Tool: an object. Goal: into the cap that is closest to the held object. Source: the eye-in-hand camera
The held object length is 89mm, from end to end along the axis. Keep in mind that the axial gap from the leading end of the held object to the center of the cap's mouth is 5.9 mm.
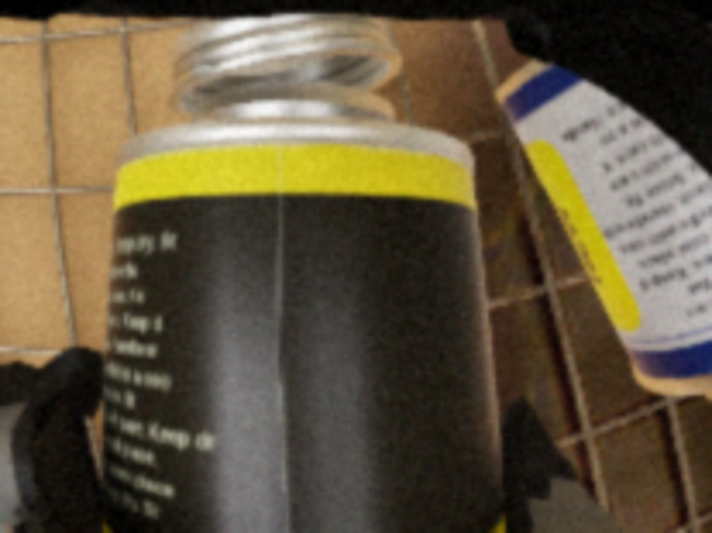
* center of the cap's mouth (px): (286, 91)
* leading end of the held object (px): (294, 119)
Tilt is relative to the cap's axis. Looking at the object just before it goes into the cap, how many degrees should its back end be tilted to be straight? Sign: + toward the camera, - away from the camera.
-8°
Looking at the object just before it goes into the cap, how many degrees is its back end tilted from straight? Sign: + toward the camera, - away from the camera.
+8°
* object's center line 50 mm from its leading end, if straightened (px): (349, 360)
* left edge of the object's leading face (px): (195, 118)
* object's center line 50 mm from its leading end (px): (298, 370)
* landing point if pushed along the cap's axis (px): (288, 91)
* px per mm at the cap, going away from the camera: 1.2
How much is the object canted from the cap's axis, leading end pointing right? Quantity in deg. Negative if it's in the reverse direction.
11
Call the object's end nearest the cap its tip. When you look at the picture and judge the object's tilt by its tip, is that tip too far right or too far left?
The tip is too far right.
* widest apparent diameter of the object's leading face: 200 px
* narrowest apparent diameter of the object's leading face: 66 px
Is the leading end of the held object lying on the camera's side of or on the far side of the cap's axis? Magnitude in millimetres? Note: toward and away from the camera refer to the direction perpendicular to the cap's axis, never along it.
Unclear from this view: probably between 7.0 mm to the camera's side and 5.0 mm to the far side. I'd look again from closer, or from another side.
